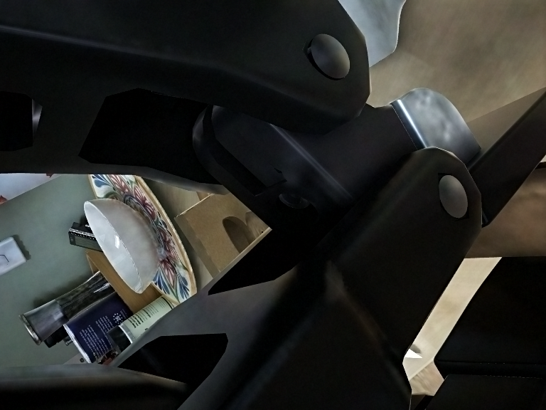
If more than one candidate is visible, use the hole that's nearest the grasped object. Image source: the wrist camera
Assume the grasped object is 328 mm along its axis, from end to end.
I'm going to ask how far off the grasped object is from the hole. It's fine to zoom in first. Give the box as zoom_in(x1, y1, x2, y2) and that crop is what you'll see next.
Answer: zoom_in(180, 190, 290, 300)
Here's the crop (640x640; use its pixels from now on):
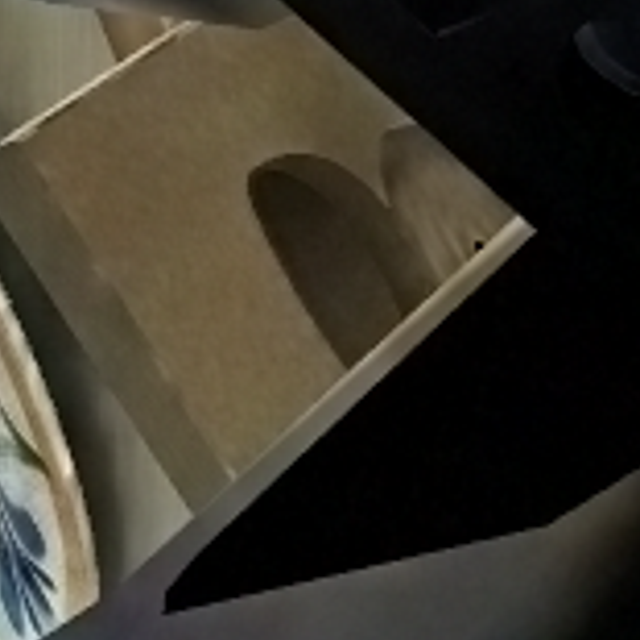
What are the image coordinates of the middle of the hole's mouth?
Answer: (362, 279)
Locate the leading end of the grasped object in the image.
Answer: (463, 243)
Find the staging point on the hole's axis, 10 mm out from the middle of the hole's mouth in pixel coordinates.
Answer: (405, 268)
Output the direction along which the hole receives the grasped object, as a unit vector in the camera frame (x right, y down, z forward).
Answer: [-0.50, 0.18, 0.85]
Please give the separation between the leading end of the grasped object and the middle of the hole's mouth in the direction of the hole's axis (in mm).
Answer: 25.6 mm
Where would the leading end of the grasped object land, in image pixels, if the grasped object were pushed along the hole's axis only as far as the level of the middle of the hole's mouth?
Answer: (347, 275)
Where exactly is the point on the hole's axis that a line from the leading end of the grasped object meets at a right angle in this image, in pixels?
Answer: (479, 248)
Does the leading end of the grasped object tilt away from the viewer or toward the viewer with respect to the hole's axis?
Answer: away
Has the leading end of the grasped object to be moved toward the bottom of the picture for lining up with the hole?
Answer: yes
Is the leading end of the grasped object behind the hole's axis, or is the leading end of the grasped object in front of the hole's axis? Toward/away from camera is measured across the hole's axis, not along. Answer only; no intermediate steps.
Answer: in front
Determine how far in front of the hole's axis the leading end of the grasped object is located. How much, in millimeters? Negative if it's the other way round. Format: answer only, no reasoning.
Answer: 1.5
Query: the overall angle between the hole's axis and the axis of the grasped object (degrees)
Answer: 13.4 degrees
